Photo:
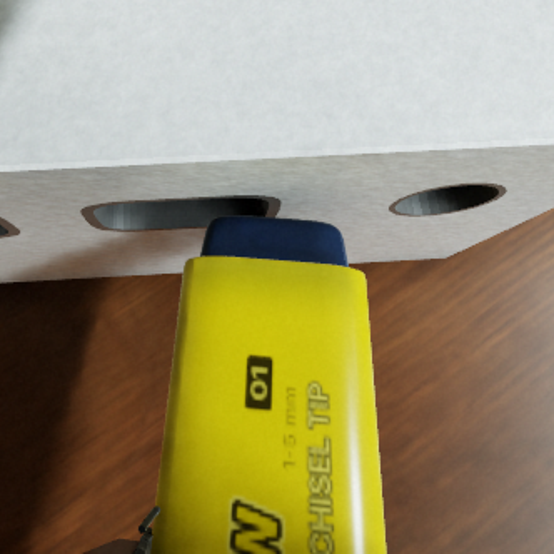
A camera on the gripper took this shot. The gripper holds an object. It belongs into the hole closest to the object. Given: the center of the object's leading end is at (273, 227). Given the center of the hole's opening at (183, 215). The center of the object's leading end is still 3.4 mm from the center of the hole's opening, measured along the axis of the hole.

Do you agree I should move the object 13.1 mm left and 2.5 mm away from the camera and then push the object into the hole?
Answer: No. Swing the object's rear end 8° right and 9° away from the camera, pivoting on its leading end. Then make that move, and push it straight in.
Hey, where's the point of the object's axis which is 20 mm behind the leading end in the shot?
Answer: (269, 378)
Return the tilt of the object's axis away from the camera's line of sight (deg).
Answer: 66
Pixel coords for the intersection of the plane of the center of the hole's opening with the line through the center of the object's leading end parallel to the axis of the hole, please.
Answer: (270, 204)
